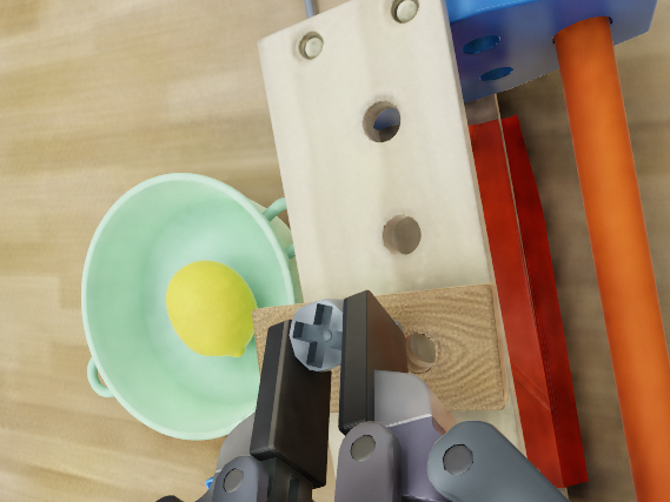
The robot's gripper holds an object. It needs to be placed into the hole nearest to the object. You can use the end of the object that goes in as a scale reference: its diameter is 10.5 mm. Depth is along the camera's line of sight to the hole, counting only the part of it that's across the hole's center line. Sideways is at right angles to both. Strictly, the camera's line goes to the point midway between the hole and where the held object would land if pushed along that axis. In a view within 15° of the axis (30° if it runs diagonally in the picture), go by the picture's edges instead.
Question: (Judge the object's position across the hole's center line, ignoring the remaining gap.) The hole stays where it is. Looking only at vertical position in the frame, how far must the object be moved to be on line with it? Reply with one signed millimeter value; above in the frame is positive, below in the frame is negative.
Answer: -9.9 mm

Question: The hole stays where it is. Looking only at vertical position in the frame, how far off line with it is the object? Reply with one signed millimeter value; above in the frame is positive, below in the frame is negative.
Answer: +9.9 mm

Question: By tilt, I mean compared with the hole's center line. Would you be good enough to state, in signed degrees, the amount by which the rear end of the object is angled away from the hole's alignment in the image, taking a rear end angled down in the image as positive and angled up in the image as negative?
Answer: -6.0°

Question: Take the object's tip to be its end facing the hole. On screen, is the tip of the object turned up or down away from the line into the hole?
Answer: down

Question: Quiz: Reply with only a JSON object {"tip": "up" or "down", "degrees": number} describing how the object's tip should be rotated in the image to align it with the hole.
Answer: {"tip": "up", "degrees": 6.0}

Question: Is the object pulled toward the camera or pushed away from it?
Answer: pushed

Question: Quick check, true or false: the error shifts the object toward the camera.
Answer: False

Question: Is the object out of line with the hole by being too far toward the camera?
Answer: No
